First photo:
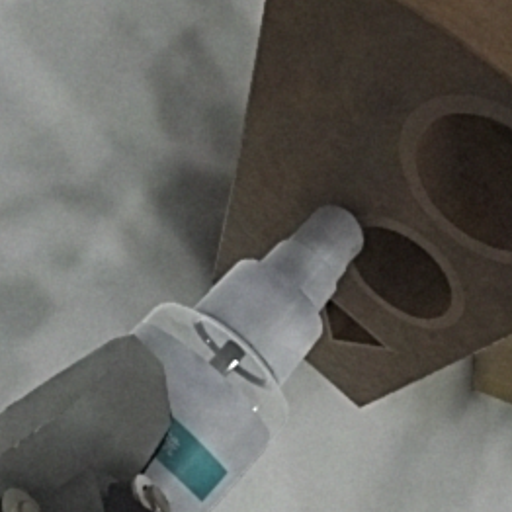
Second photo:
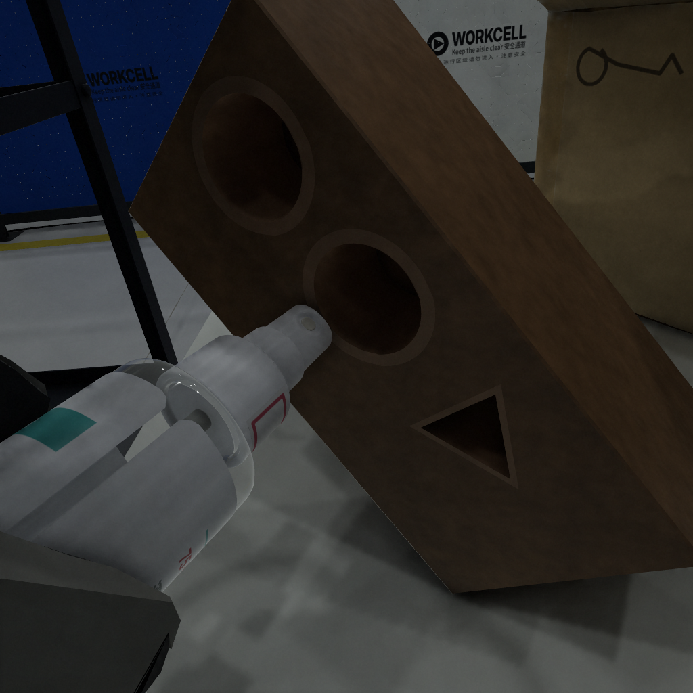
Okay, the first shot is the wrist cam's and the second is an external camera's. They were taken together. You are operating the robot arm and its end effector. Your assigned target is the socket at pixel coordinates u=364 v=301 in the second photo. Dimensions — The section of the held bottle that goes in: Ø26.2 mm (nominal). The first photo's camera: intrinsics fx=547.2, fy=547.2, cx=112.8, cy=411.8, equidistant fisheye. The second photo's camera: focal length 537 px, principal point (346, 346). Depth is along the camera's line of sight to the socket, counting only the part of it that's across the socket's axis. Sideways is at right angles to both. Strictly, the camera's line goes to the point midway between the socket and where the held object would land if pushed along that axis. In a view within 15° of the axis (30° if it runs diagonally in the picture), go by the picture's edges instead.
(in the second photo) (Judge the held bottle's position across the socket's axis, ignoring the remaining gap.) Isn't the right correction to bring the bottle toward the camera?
Yes
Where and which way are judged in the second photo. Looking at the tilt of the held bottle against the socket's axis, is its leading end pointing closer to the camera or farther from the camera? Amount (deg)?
1° closer
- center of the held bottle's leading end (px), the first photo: (342, 226)
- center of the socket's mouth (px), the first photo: (399, 274)
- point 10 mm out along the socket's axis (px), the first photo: (380, 301)
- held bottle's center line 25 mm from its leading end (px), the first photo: (284, 292)
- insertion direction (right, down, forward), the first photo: [0.67, -0.74, 0.05]
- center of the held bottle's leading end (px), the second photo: (311, 326)
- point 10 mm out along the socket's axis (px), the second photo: (344, 319)
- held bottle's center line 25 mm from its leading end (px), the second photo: (254, 374)
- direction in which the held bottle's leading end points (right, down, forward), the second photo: [0.52, -0.50, 0.69]
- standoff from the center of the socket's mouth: 2.3 mm
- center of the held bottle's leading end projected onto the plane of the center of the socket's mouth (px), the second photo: (316, 322)
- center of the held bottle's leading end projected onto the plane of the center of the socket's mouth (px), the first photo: (346, 220)
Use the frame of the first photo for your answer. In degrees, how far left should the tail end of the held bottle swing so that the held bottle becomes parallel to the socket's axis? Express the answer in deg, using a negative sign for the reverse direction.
-1
